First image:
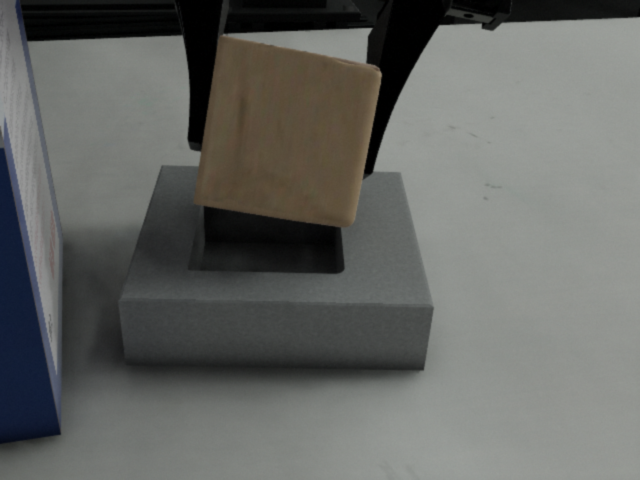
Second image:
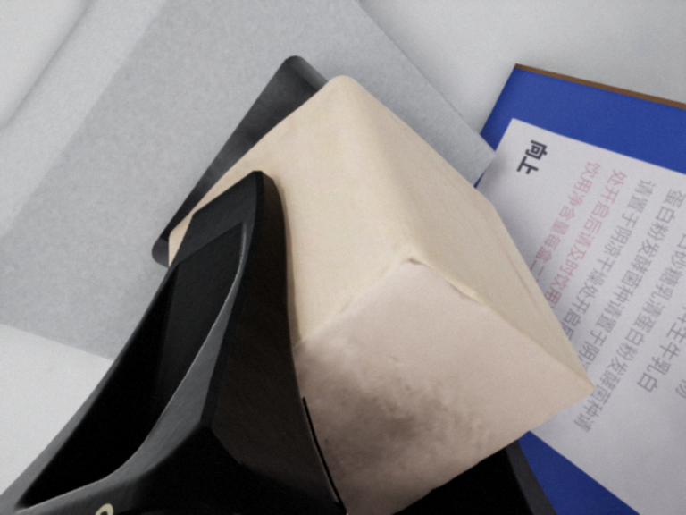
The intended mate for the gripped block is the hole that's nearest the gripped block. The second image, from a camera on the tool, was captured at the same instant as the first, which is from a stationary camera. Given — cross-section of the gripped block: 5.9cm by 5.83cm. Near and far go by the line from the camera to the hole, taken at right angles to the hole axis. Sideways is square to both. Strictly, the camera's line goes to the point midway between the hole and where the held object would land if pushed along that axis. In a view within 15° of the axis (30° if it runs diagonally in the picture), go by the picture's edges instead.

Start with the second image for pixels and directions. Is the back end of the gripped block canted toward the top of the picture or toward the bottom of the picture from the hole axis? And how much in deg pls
Down, 22.8°

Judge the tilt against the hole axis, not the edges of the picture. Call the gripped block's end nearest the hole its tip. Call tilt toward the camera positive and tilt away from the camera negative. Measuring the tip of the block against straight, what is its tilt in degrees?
-8.0°

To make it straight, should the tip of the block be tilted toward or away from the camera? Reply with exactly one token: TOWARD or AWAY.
TOWARD

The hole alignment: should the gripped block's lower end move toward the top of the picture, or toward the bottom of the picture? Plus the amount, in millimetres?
Down, 3.7 mm

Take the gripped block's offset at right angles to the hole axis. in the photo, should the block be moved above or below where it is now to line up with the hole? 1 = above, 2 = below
2

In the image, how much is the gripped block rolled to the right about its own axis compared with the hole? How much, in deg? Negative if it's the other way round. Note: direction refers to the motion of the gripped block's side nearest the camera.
-1.1

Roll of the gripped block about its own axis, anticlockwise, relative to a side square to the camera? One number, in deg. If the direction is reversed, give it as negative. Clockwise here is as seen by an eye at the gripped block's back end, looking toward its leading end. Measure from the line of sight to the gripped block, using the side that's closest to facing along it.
30.4
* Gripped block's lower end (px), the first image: (272, 206)
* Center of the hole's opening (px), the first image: (268, 230)
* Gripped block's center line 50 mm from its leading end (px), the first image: (293, 80)
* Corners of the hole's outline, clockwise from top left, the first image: (203, 193), (338, 197), (345, 274), (187, 270)
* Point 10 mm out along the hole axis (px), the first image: (269, 209)
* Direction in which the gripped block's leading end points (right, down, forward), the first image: [-0.18, 0.97, 0.16]
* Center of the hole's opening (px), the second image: (300, 209)
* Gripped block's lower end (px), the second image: (334, 217)
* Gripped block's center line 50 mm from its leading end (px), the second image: (381, 378)
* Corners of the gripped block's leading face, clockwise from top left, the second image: (161, 231), (340, 60), (493, 203), (329, 330)
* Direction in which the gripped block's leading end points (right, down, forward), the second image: [-0.19, -0.67, 0.72]
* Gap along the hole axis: 13.8 mm
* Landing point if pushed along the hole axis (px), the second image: (305, 195)
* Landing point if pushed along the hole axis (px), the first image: (271, 235)

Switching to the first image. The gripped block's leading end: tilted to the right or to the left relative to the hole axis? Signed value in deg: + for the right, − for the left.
-8.8

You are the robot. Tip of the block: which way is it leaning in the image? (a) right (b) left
b
